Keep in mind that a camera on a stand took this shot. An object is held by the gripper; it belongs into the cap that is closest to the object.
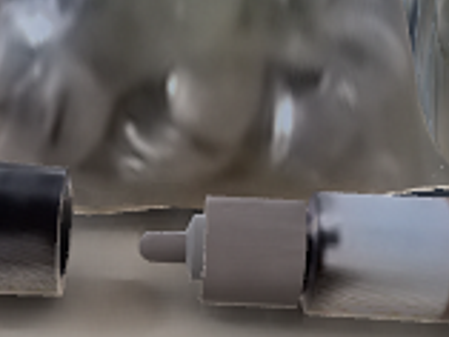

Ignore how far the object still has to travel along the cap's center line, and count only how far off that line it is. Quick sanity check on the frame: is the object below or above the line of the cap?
Below
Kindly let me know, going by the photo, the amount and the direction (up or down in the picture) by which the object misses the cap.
Down, 1 mm
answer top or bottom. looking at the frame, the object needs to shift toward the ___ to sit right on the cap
top
